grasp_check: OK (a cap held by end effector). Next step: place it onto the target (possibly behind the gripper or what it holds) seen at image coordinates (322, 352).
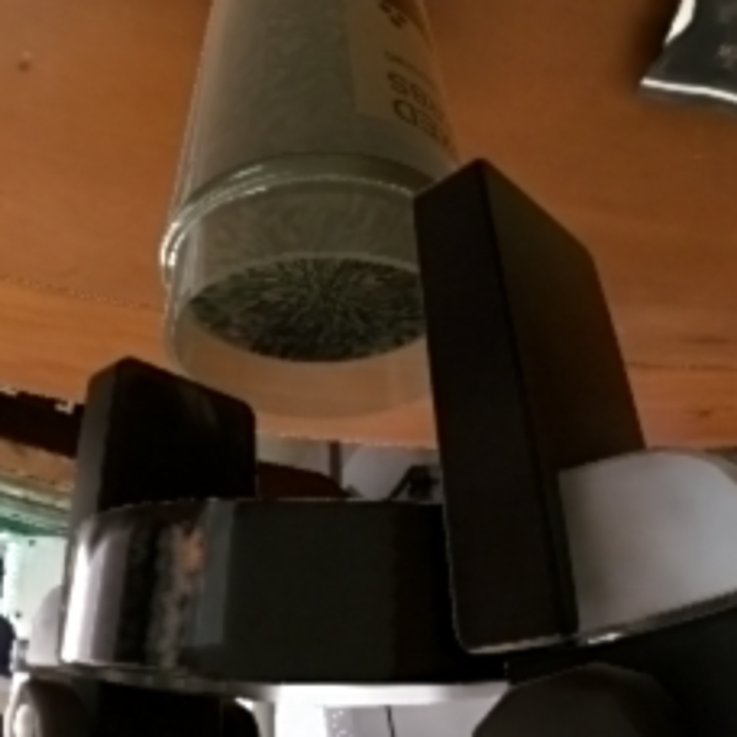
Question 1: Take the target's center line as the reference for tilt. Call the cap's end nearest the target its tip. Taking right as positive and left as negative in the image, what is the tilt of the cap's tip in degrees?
2°

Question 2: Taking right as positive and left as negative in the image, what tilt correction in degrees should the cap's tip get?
-2°

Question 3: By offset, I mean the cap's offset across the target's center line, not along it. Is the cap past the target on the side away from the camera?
No

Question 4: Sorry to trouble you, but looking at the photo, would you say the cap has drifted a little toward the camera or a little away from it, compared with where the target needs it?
toward

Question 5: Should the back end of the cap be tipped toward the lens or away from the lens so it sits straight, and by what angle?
Toward the lens, 3°

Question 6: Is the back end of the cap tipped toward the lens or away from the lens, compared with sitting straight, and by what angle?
Away from the lens, 3°
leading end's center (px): (326, 568)
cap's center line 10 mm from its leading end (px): (322, 673)

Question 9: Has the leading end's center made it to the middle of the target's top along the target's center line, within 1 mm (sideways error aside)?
no
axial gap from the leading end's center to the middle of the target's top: 31 mm
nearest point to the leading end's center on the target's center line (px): (326, 594)
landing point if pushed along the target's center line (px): (321, 301)
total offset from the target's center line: 11 mm
